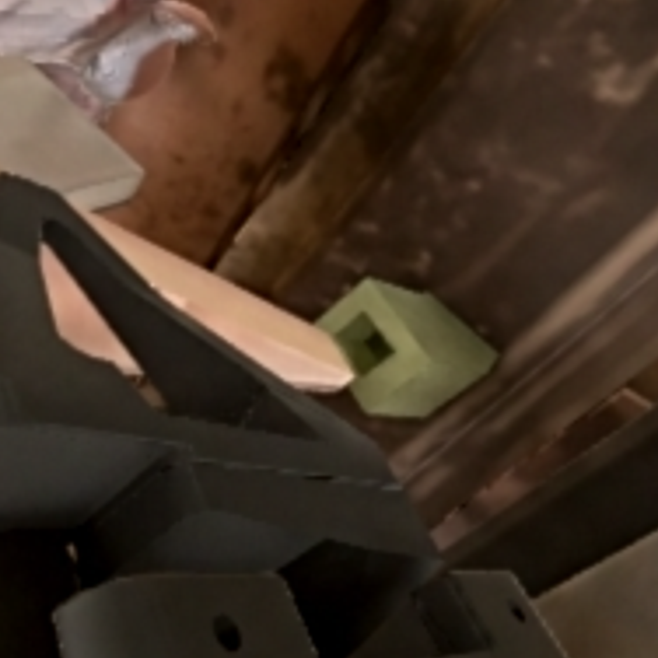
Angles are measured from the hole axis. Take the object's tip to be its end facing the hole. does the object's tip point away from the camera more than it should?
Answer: no
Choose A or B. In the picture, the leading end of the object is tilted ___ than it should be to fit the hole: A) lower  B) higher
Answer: A
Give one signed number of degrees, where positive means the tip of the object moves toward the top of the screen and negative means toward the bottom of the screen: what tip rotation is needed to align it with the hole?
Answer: 3.5
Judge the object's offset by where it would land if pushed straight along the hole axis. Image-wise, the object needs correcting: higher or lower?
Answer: Higher
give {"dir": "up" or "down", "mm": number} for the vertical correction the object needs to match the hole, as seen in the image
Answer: {"dir": "up", "mm": 8}
